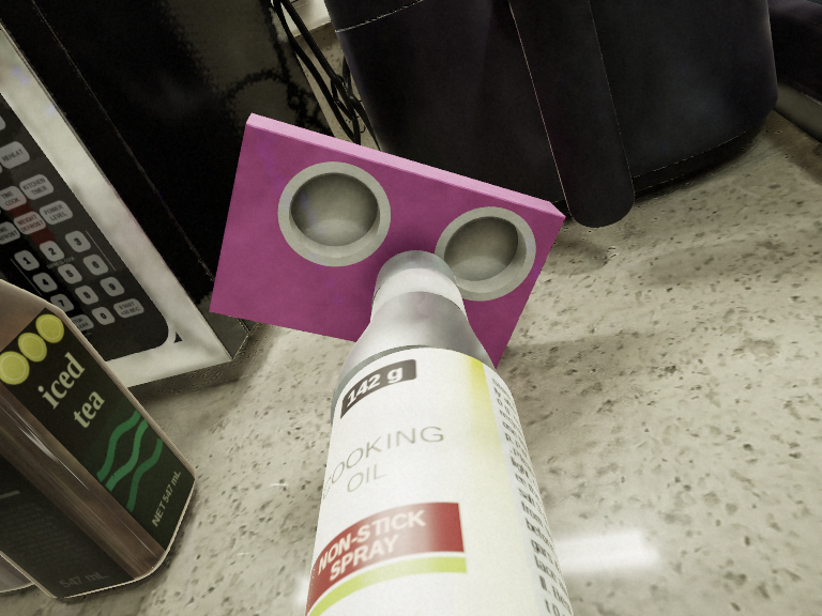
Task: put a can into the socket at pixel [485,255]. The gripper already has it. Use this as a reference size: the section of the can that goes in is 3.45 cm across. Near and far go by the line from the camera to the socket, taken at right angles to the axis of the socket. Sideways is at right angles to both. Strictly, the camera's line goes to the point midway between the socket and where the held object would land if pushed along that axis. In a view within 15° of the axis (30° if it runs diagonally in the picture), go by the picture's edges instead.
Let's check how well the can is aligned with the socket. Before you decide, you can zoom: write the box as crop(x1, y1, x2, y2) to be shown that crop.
crop(230, 180, 580, 530)
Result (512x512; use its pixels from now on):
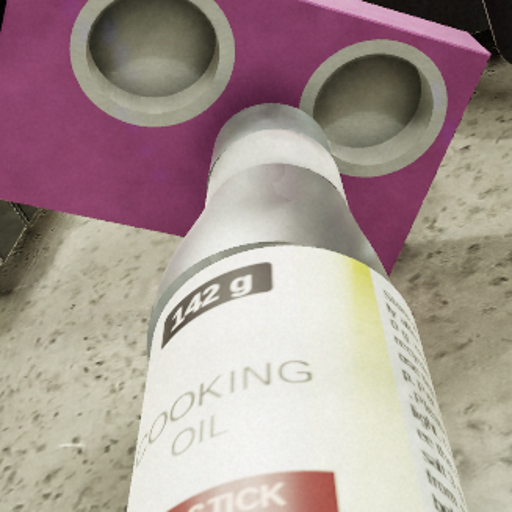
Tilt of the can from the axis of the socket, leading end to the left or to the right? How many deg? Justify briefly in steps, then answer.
Leading end at x=271, y=153
50 mm back along its center line: x=277, y=247
If it were straight, that would be at x=301, y=245
The difference has a component of 22.5 px to the left
At about 4.16 px/mm, that's 22.5 / 4.16 = 5.4 mm
Its rear end leans asin(5.4 / 50) = 6° that way, so its leading end points to the right
Answer: right, 6 degrees
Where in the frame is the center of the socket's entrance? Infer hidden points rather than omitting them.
x=373, y=111
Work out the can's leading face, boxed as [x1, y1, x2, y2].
[213, 101, 328, 202]
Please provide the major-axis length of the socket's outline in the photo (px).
124 px
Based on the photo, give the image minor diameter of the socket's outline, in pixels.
107 px
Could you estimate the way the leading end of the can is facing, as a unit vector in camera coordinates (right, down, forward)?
[-0.02, -0.48, 0.88]
